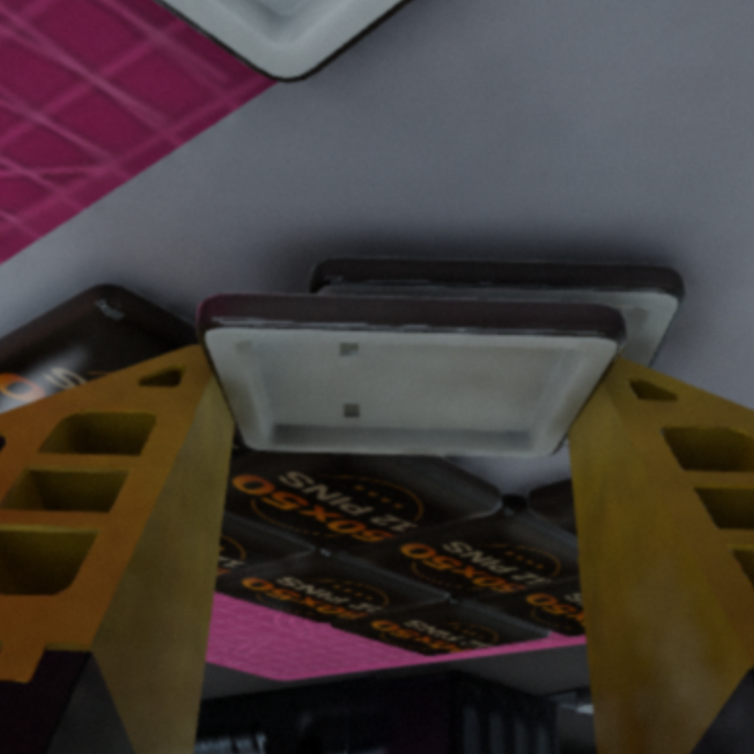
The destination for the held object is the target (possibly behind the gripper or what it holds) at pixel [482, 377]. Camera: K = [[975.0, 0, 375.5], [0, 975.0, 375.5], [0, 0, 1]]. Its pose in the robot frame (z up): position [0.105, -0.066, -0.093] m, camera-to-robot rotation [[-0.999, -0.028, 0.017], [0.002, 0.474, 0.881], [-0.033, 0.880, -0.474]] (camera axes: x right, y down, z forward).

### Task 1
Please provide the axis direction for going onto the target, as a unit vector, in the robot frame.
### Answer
[0.00, 0.00, -1.00]

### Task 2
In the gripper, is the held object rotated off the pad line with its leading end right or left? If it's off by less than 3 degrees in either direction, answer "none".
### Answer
none

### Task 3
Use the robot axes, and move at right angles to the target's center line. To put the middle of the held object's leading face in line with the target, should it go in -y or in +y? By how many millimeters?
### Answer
12.6 mm +y

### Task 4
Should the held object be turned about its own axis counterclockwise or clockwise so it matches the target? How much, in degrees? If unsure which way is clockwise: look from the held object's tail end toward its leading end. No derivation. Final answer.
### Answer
1 degree counterclockwise

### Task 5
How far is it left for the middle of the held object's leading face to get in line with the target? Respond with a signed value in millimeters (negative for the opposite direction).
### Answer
-11.2

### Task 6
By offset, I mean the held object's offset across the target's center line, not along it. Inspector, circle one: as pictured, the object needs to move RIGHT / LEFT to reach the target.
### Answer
Right

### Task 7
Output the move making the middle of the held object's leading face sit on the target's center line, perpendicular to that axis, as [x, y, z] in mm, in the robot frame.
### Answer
[-12.0, 12.6, 0.0]

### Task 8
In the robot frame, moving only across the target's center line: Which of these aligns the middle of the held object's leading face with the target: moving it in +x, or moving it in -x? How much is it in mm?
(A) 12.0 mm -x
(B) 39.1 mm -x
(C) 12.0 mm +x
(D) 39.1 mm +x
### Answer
A

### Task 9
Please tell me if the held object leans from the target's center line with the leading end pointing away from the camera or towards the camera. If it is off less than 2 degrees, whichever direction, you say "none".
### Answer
towards

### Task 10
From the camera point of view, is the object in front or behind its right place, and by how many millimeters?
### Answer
In front, 13.4 mm

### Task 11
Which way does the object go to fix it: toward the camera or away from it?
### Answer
Away from the camera, 13.4 mm.

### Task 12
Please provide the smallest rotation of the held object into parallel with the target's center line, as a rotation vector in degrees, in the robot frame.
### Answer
[7, 0, 0]
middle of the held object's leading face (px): (404,361)
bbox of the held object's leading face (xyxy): [211, 280, 614, 419]
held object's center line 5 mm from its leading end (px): (404,395)
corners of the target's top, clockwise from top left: (304,279), (698,290), (614,450), (323,442)
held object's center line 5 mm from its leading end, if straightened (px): (404,393)
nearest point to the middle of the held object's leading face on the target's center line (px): (482,404)
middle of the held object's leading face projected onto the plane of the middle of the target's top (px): (405,333)
